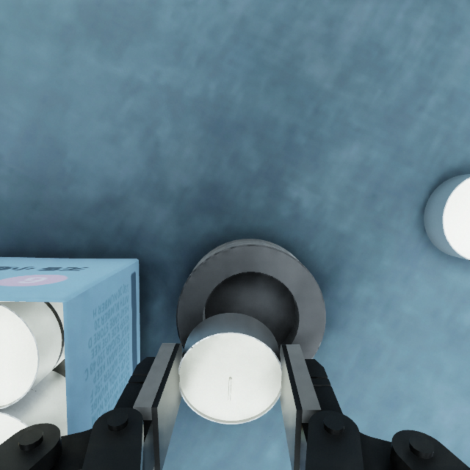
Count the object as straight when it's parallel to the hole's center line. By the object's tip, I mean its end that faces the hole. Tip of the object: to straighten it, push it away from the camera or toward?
Away

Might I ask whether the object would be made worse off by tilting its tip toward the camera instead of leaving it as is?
Yes

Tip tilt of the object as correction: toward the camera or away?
As correction, the tip should be tilted 9° away from the camera.

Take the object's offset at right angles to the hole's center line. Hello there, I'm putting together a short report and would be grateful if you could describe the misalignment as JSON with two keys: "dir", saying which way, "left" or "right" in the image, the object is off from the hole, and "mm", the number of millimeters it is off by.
{"dir": "left", "mm": 8}

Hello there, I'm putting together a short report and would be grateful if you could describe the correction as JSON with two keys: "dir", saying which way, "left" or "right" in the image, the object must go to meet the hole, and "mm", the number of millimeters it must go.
{"dir": "right", "mm": 8}

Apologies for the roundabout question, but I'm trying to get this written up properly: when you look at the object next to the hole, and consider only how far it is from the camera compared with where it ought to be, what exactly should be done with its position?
Move it closer to the camera
